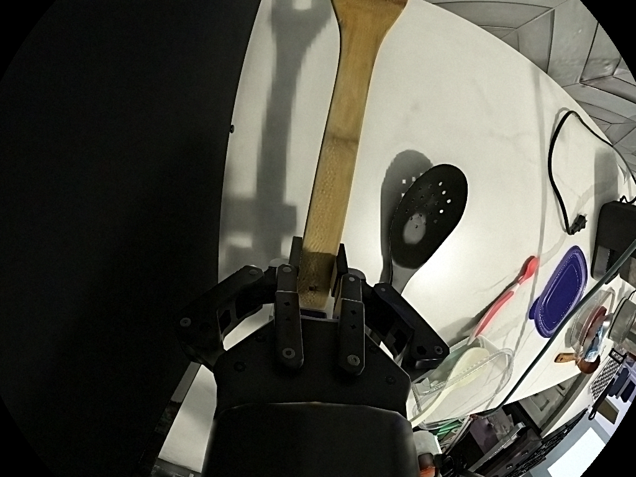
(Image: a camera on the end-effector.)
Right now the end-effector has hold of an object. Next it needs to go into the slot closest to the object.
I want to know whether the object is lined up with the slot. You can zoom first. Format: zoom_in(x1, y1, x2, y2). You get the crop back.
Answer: zoom_in(230, 160, 400, 330)
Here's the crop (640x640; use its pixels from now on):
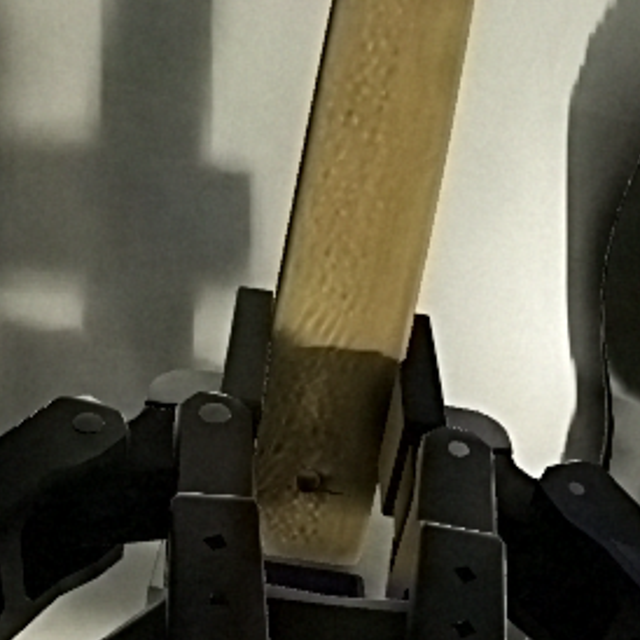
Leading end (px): (296, 548)
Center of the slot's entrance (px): (290, 581)
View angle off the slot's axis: 58 deg
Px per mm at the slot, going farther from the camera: 2.7
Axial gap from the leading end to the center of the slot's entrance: 2.6 mm
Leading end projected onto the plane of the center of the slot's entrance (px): (294, 559)
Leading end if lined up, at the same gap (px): (292, 570)

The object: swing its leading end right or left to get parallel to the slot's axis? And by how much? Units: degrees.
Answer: 0 deg

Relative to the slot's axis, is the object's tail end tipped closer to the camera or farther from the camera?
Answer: Closer

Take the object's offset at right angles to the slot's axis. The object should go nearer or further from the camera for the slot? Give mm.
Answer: Nearer, 8.7 mm.
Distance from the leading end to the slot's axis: 8.7 mm
